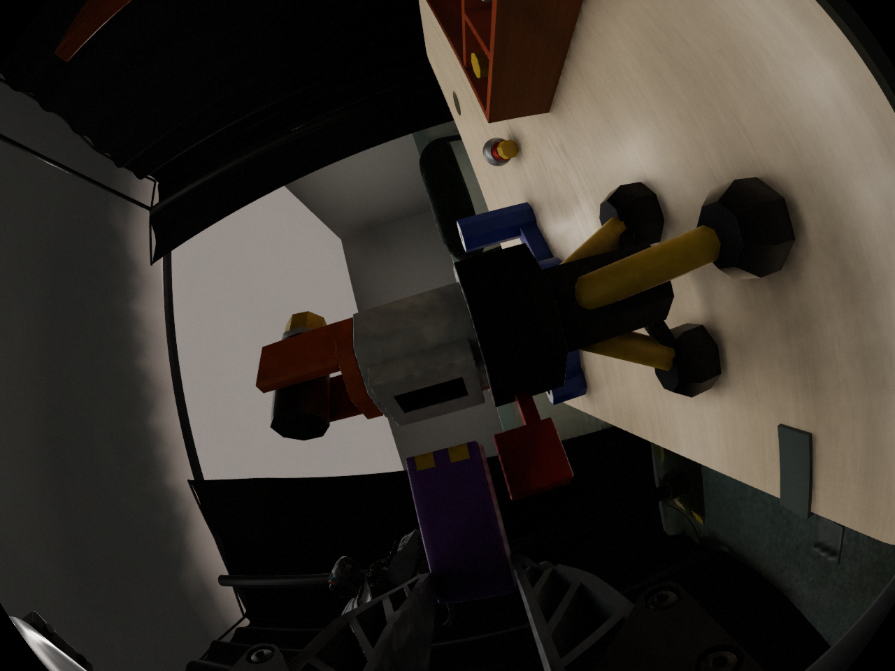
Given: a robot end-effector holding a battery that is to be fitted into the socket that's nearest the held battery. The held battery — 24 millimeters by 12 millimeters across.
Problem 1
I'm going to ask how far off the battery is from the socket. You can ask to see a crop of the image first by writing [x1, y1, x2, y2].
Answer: [230, 281, 620, 671]
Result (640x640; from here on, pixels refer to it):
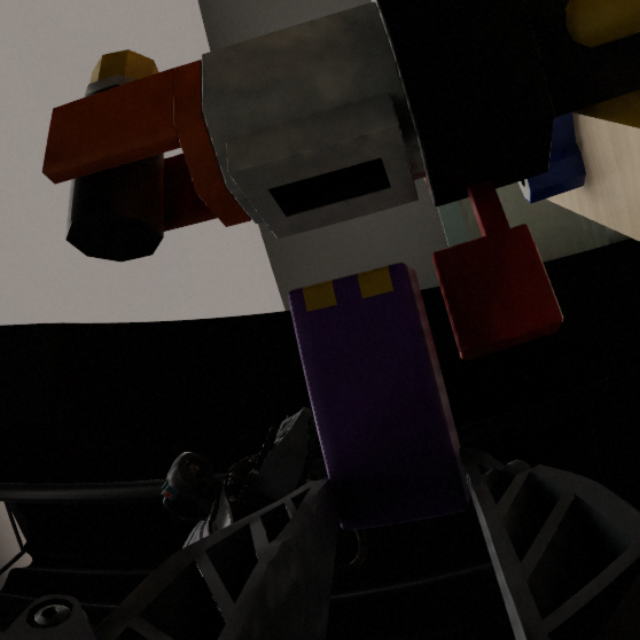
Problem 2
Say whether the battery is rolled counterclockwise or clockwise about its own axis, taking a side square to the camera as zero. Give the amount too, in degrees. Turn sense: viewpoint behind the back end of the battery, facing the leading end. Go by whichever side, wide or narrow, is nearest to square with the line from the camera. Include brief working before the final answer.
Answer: Across its leading end, its midline runs from [295, 292] to [410, 263]
Square to the camera, that would run from [292, 291] to [410, 264]
So it's rolled about 13° counterclockwise
So: counterclockwise, 13°
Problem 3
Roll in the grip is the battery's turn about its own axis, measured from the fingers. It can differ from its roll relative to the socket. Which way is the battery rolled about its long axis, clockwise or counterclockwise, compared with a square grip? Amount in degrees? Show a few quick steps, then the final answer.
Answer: Across its leading end, its midline runs from [295, 292] to [410, 263]
Square in the fingers, that would run from [293, 291] to [410, 263]
So it's rolled about 5° counterclockwise
So: counterclockwise, 5°
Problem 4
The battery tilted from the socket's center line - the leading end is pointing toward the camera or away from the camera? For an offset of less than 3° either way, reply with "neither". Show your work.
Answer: If it were straight, the battery would be seen about 67° from end-on
It's seen about 82° from end-on
Its back end leans 82 - 67 = 15° away from the camera, so its leading end points toward the camera
So: toward
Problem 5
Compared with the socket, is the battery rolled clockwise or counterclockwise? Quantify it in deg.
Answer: counterclockwise, 5°
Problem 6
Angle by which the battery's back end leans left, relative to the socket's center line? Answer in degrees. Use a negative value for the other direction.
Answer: -1
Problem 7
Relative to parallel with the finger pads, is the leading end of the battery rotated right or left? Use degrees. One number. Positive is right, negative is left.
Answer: 0
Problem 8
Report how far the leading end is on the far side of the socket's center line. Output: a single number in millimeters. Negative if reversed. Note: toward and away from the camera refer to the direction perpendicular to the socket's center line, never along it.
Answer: -1.9
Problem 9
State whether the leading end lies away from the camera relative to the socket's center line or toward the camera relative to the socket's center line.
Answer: toward
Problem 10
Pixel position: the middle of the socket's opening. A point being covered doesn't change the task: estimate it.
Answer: [331, 189]
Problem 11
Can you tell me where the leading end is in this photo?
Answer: [351, 278]
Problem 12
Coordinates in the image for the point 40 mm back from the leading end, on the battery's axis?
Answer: [398, 472]
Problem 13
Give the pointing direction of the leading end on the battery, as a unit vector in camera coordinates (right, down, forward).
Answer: [-0.22, -0.88, 0.43]
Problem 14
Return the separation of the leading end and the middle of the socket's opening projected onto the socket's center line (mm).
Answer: 22.7 mm
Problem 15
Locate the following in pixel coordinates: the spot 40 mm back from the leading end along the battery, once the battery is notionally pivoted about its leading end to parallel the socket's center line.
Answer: [395, 477]
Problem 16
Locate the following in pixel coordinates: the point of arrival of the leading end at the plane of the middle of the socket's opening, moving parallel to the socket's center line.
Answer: [332, 184]
